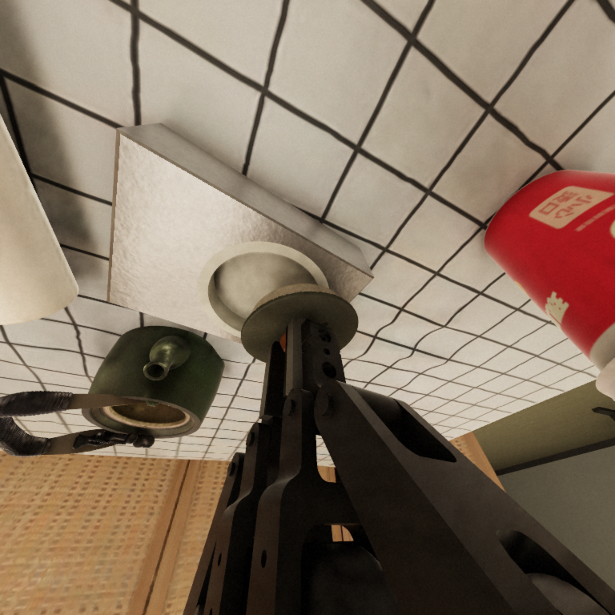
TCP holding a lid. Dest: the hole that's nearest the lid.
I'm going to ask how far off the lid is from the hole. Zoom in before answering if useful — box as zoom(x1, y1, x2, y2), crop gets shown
zoom(100, 160, 420, 480)
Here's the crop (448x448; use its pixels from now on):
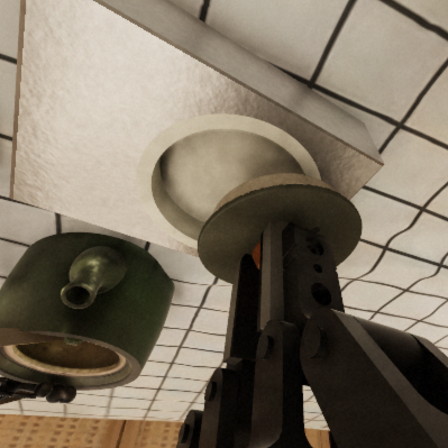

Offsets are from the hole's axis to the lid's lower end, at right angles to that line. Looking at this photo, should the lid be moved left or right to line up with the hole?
It should be moved left.

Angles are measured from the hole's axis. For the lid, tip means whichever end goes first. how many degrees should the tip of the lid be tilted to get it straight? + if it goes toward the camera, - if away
-4.3°

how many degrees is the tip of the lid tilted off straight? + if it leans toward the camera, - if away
+4.3°

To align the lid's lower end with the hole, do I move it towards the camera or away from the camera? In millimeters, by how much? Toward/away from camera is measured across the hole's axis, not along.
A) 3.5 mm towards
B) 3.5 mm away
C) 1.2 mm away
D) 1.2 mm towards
A

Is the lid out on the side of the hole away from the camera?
Yes

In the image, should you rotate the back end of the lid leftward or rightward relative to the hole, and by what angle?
Leftward, 7.2°

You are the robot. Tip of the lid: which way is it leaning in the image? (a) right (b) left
b
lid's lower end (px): (278, 221)
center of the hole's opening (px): (232, 198)
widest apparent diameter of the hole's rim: 159 px
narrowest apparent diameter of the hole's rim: 118 px
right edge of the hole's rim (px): (308, 202)
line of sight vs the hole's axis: 41.1 degrees
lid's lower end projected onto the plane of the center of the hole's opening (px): (277, 207)
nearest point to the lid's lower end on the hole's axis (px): (230, 213)
